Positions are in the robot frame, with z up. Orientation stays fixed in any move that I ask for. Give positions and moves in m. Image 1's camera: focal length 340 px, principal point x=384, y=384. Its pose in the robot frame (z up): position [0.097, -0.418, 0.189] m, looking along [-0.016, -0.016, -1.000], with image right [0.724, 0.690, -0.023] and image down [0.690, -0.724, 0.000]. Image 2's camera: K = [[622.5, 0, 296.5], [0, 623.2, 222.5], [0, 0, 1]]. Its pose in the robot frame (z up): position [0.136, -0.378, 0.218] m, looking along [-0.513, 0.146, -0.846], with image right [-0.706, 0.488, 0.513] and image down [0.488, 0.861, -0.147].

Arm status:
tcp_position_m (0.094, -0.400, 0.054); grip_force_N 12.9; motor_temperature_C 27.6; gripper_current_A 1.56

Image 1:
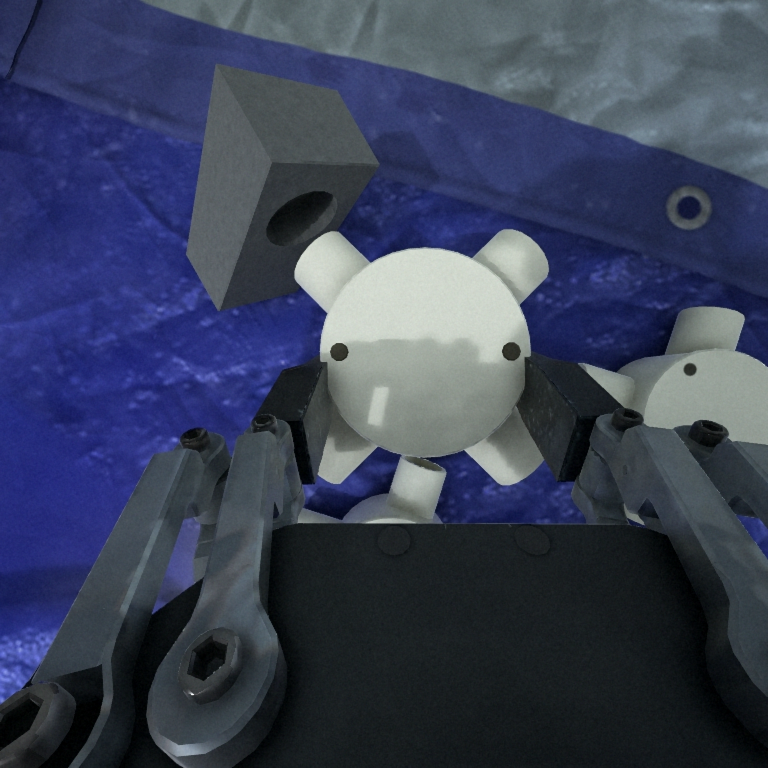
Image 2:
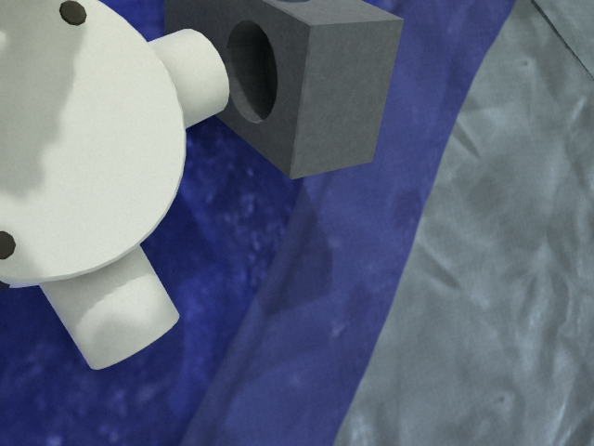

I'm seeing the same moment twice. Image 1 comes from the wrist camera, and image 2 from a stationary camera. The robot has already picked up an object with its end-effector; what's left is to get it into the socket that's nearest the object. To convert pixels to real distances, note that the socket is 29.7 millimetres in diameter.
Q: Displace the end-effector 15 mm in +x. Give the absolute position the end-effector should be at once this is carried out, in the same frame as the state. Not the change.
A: (0.109, -0.400, 0.054)

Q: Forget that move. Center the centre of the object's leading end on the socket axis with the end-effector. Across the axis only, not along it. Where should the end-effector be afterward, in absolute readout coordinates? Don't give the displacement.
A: (0.095, -0.398, 0.054)

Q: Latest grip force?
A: 12.9 N
